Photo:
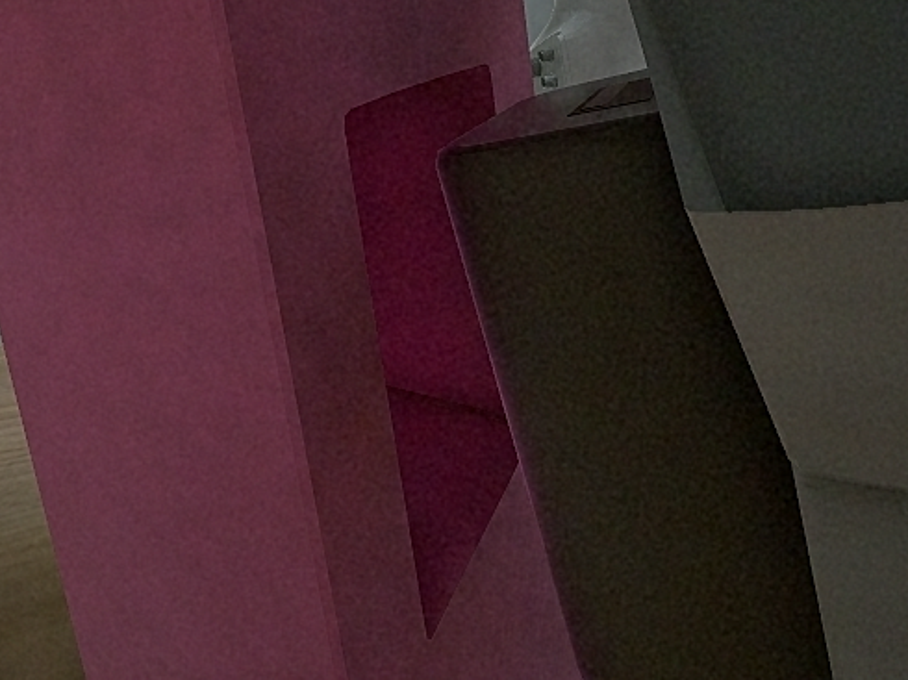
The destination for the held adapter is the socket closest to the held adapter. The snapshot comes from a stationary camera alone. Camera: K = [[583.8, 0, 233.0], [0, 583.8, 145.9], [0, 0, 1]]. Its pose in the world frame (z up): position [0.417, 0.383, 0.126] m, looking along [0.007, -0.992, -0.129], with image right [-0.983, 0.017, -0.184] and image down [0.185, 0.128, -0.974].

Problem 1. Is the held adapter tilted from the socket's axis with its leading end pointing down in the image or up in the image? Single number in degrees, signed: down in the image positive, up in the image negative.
7
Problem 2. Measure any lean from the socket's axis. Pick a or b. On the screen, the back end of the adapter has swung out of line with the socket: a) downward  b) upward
b
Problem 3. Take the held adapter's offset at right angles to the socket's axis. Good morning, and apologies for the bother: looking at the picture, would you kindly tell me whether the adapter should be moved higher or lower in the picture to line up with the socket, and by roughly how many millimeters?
Higher, by 2 mm
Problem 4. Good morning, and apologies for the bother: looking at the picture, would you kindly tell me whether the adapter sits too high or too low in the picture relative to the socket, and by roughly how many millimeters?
Too low, by 2 mm
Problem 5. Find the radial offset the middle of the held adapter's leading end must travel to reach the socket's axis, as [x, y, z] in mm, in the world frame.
[-0.6, -0.6, 2.2]
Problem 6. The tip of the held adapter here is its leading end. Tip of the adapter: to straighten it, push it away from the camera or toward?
Toward
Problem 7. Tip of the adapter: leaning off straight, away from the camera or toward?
Away
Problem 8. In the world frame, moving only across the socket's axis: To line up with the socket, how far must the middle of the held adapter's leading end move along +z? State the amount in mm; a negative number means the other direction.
2
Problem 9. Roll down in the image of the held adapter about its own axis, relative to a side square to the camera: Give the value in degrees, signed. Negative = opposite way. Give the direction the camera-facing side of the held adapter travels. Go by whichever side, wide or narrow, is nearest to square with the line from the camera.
27
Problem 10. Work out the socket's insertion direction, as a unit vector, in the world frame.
[0.73, -0.68, 0.00]
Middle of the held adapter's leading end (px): (538, 345)
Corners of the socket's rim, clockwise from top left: (341, 109), (489, 60), (536, 427), (428, 645)
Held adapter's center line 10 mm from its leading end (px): (670, 350)
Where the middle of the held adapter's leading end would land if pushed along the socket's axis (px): (463, 332)
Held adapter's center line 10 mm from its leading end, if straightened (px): (673, 367)
